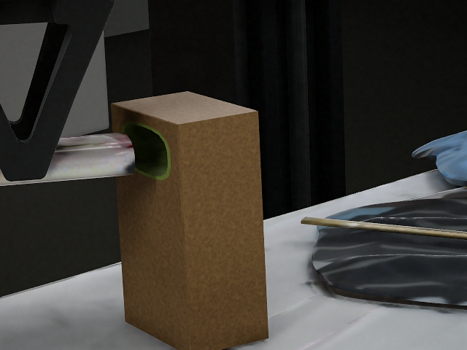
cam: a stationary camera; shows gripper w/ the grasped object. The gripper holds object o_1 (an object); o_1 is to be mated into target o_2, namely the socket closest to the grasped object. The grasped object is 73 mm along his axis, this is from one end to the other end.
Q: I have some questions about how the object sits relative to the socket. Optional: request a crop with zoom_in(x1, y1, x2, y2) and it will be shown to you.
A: zoom_in(0, 40, 210, 250)
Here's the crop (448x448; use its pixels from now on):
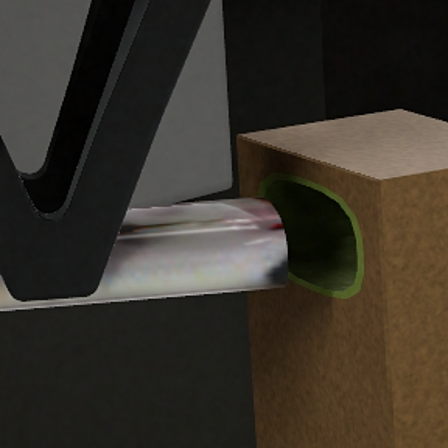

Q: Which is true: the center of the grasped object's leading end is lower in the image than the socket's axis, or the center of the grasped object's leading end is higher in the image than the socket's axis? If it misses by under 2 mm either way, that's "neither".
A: neither

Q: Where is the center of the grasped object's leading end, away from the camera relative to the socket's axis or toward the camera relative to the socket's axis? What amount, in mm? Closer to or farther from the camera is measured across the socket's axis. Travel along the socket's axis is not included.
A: Toward, 0.4 mm

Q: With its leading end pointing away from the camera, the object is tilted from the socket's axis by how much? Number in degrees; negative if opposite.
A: -18

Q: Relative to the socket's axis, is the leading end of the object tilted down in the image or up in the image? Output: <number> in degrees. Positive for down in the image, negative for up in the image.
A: 5
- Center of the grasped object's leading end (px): x=273, y=241
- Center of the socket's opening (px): x=309, y=235
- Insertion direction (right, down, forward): [0.86, -0.16, 0.49]
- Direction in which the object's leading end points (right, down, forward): [0.98, -0.08, 0.20]
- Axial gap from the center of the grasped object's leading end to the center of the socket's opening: 7.3 mm
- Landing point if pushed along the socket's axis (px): x=310, y=235
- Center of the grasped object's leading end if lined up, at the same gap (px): x=273, y=241
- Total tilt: 18°
